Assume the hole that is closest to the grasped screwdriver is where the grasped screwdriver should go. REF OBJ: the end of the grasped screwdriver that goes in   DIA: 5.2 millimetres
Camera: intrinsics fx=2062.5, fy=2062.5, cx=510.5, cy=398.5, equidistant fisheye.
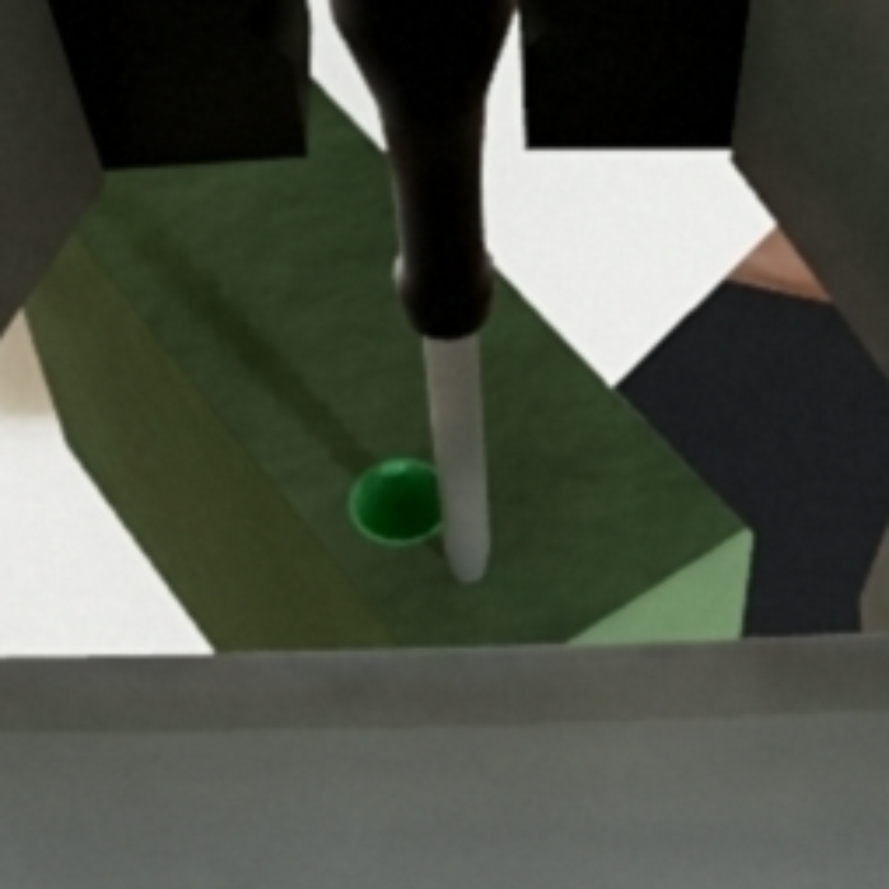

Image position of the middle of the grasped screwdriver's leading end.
(469, 577)
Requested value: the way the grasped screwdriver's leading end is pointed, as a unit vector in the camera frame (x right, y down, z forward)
[0.02, 0.50, 0.86]
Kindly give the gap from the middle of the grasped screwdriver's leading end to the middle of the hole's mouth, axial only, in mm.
0.1 mm
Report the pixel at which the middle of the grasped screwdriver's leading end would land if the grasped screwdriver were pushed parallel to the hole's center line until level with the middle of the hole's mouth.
(469, 577)
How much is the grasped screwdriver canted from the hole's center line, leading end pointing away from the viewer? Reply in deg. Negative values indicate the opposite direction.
8
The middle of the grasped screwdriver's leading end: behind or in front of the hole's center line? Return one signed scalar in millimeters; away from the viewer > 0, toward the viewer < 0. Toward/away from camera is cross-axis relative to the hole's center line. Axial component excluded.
-7.2
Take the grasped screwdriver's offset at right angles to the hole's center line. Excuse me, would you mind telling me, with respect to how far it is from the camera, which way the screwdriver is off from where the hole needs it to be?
Too near the camera
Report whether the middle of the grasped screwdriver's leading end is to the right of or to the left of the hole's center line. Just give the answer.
Right
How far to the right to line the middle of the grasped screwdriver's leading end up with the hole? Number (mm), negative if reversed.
-4.4
